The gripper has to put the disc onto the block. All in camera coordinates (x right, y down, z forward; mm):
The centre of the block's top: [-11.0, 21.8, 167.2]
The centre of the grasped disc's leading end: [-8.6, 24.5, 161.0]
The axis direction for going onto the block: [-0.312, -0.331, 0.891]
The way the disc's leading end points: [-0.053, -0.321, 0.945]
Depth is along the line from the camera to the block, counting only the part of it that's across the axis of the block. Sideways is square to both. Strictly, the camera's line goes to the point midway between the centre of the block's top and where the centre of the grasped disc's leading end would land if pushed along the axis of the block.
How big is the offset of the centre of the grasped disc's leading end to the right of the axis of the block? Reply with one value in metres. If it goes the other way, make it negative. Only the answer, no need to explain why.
0.0000
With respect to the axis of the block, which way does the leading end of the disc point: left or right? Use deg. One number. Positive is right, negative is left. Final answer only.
+13
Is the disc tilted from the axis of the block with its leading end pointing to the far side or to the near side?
Far side
